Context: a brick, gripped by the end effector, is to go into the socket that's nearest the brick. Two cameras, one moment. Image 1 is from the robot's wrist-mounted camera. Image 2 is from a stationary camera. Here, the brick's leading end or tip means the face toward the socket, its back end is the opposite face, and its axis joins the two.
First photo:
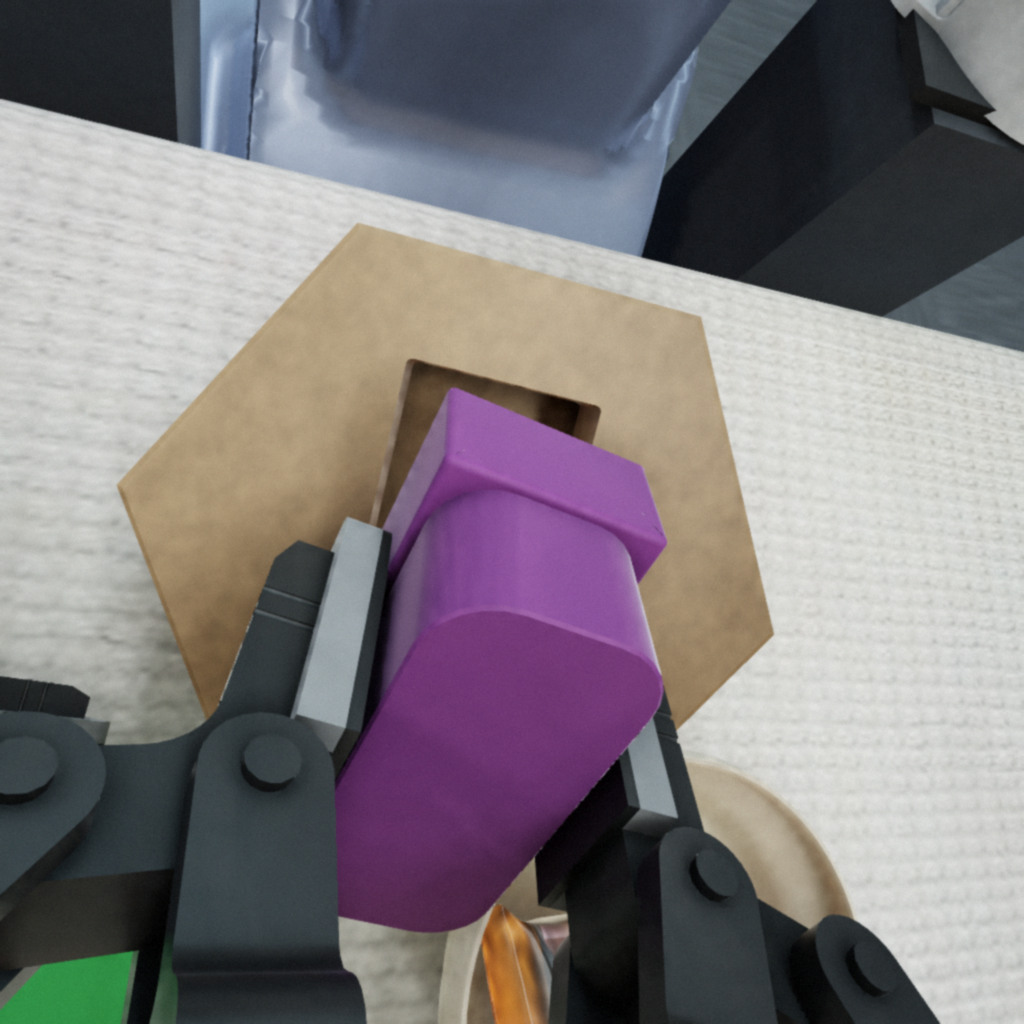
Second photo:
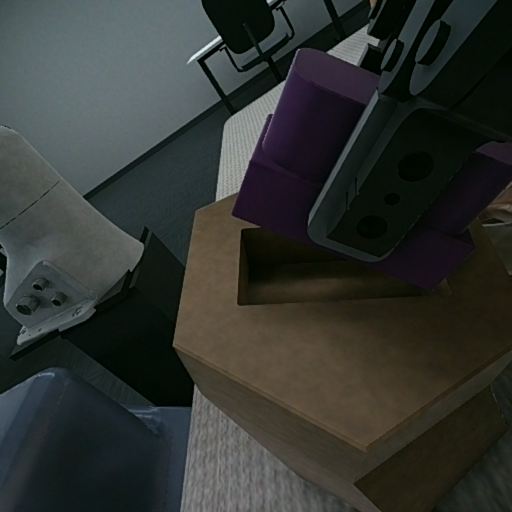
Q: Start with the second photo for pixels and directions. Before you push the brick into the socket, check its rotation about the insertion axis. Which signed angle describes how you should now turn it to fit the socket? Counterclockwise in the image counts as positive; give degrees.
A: +10.3°
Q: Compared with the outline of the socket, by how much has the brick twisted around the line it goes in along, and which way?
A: Clockwise, 10.3°.
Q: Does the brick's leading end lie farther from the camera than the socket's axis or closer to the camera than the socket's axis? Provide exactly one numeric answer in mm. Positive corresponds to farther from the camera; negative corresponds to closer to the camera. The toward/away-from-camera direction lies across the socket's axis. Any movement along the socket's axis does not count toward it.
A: -0.4
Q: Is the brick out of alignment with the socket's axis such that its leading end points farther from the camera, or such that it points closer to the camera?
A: closer
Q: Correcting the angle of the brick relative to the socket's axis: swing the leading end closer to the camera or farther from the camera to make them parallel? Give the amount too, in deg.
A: 8.9° farther
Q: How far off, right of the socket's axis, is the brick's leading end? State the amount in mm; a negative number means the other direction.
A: -0.5
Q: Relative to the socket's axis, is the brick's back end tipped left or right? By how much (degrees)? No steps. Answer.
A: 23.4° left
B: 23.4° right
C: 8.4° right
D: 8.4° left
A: B
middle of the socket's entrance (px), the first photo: [461, 564]
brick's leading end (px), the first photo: [461, 586]
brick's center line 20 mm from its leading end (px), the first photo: [459, 679]
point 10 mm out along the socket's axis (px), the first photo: [462, 577]
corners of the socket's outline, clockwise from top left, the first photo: [407, 357], [602, 407], [510, 752], [325, 715]
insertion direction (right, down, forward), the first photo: [-0.07, -0.17, 0.98]
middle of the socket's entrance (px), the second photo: [334, 257]
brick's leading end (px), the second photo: [335, 222]
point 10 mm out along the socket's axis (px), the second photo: [336, 238]
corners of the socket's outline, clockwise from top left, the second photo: [240, 228], [420, 215], [452, 294], [236, 306]
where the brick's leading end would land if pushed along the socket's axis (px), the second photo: [333, 258]
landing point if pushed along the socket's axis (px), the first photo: [460, 560]
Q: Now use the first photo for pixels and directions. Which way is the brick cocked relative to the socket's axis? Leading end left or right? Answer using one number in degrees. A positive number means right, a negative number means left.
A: 1.8
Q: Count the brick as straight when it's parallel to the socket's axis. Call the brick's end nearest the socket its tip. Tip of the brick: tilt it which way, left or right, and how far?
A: 1.8° to the left
